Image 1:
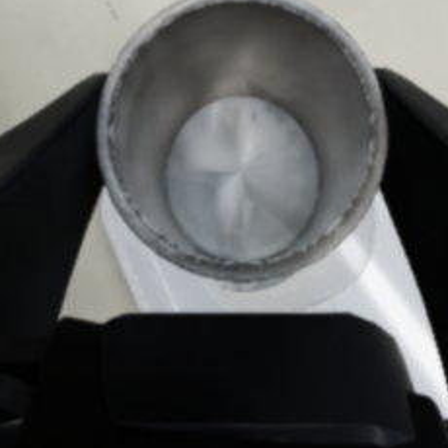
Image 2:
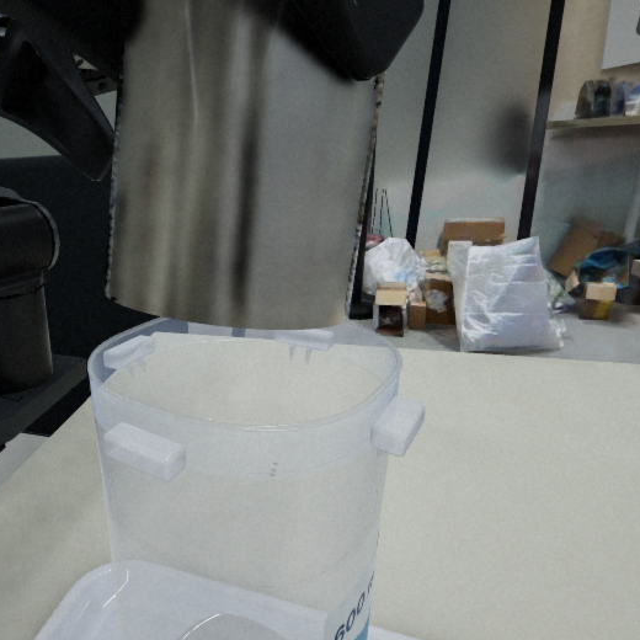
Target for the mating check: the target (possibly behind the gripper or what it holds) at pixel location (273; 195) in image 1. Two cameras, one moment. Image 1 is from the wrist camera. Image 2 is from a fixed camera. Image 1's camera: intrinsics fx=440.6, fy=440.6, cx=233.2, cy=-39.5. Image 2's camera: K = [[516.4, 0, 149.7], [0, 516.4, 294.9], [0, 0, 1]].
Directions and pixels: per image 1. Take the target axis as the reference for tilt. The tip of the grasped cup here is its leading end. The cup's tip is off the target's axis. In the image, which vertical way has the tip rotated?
Down
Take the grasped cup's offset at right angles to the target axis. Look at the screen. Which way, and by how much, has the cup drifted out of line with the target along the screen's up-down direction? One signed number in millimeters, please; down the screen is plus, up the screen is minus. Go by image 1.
-5.2 mm
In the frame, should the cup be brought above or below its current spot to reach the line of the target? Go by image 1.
Below
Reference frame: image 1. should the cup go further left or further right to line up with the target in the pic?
further right
